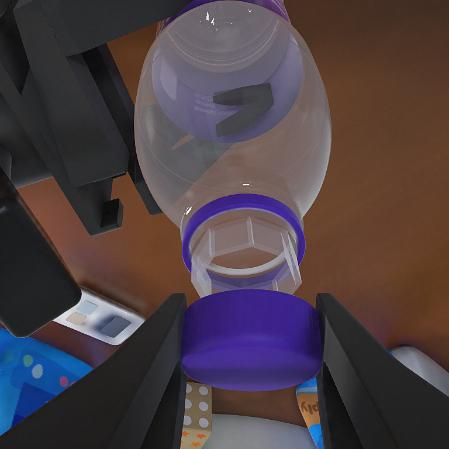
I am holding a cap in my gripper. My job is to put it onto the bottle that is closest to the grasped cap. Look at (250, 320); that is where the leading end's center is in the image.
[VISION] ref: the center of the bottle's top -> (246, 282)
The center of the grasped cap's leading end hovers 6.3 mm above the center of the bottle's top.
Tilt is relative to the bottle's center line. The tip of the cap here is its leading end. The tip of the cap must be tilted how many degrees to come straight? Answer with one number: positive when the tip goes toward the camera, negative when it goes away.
-13°

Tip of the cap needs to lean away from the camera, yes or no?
Yes

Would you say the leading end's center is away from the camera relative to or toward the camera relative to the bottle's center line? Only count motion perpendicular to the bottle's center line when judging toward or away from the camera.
Away

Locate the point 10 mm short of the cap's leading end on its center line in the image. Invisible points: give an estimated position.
(250, 364)

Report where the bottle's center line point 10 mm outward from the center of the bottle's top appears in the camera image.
(250, 318)

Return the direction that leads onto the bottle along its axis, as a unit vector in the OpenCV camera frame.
[-0.03, -0.66, 0.75]

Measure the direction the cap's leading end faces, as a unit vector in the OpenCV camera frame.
[0.02, -0.82, 0.57]

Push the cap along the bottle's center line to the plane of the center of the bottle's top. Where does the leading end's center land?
(248, 298)
